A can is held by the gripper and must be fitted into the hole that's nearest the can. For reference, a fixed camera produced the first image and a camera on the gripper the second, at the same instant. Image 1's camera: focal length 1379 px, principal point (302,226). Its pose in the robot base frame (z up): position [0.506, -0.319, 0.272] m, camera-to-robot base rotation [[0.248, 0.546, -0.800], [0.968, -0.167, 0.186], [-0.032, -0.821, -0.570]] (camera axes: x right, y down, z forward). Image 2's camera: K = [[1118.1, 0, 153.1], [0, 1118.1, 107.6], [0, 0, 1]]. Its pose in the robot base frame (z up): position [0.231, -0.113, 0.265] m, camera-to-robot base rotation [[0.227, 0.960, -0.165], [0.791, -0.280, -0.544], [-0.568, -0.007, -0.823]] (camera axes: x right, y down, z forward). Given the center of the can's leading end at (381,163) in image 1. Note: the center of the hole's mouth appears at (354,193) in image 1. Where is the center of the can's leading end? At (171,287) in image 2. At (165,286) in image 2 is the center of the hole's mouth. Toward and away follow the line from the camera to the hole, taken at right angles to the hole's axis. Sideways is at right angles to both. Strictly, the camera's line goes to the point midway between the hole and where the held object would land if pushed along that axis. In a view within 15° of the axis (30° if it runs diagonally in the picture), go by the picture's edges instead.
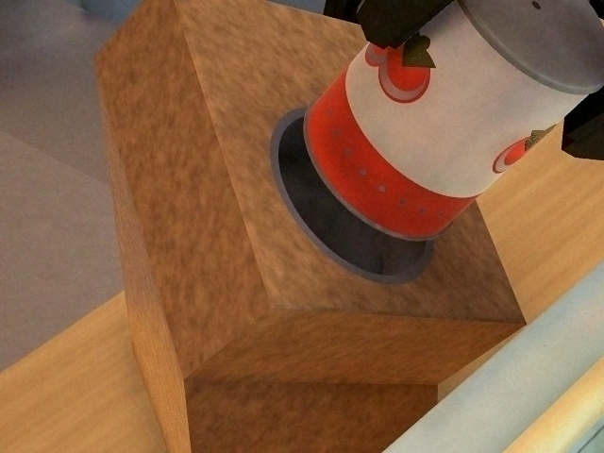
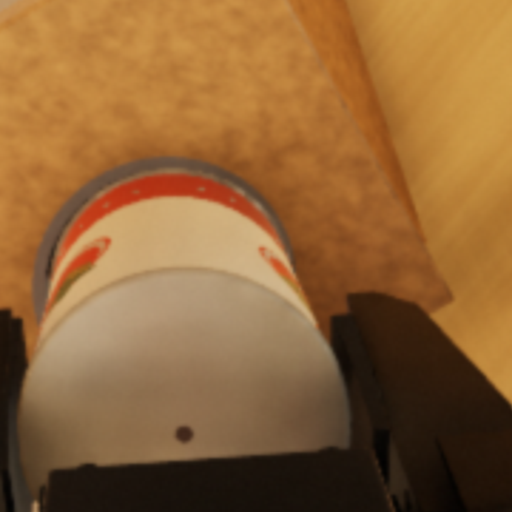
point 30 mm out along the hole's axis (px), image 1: (433,125)
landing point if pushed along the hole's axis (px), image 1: (356,185)
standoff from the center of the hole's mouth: 9.9 mm
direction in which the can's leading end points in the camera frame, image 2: [-0.01, -0.18, 0.98]
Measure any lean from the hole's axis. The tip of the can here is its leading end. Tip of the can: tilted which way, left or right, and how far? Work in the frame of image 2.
4° to the right
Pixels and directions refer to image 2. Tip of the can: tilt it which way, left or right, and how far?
4° to the left
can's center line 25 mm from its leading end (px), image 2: (176,337)
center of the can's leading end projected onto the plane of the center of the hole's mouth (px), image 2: (166,270)
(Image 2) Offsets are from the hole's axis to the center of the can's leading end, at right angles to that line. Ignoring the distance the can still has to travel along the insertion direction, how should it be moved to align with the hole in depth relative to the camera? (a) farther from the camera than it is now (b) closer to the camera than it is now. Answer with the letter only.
a
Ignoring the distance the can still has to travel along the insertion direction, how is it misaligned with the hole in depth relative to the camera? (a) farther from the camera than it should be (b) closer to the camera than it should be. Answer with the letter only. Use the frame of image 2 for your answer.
b
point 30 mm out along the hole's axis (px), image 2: (183,344)
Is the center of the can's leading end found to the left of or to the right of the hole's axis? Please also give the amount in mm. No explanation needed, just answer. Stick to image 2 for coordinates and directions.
1.1 mm right
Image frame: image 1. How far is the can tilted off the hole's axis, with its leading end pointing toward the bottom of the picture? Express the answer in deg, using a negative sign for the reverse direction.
+4
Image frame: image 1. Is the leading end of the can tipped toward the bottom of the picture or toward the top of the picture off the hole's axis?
down
